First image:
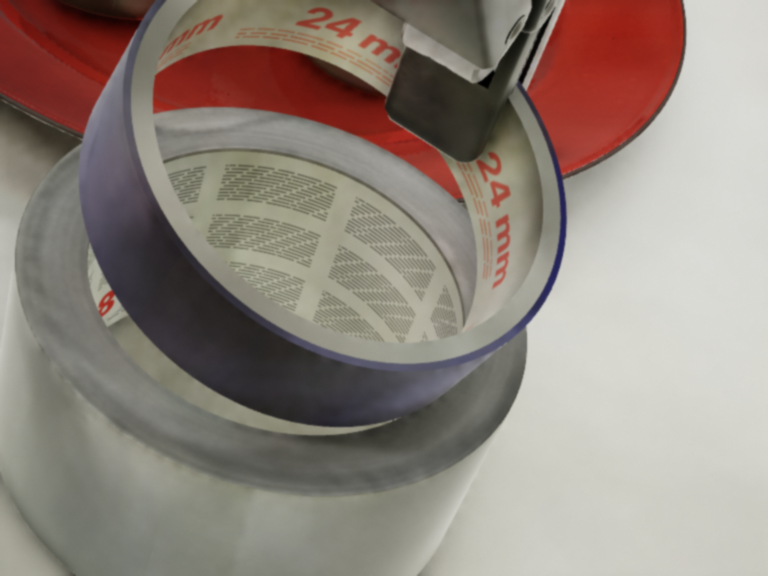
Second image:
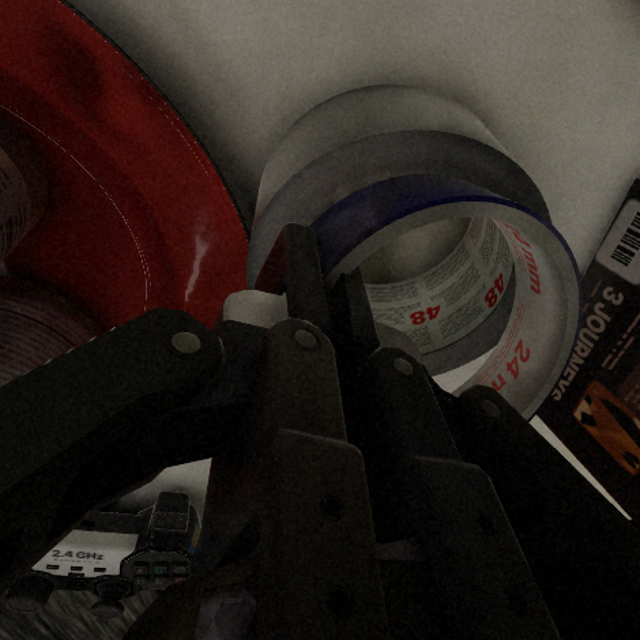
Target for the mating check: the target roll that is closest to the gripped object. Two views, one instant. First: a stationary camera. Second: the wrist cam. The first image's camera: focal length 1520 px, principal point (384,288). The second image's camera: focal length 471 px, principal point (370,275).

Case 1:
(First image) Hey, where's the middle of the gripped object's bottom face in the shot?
(301,214)
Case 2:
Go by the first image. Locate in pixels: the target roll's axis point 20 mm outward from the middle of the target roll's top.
(307,207)
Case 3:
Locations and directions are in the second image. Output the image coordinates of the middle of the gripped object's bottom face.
(409,314)
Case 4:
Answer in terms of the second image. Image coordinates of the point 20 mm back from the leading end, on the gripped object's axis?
(438,347)
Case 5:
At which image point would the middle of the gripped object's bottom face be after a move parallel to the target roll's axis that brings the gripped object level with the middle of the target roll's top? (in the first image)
(280,276)
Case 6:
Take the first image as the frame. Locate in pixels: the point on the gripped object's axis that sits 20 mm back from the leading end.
(347,160)
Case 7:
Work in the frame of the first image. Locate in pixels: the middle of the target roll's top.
(282,279)
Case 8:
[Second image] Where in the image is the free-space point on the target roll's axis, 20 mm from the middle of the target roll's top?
(413,319)
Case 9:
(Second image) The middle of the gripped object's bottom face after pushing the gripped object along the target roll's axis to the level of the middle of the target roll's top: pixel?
(400,281)
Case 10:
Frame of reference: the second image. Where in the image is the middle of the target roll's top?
(403,280)
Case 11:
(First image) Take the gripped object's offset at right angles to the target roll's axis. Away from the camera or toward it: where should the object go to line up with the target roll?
Toward it
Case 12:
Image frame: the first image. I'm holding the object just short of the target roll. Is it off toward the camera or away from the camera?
It's off away from the camera.
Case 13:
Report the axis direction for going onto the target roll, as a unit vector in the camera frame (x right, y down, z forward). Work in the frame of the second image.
[-0.10, -0.58, 0.81]
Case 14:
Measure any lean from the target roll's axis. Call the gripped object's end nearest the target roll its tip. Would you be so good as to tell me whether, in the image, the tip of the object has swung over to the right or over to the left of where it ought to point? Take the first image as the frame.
It has swung 13.3° over to the left.
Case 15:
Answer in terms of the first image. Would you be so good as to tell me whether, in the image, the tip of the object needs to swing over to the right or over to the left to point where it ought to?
It needs to swing 13.3° over to the right.
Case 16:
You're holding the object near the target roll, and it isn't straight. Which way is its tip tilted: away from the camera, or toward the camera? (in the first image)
away
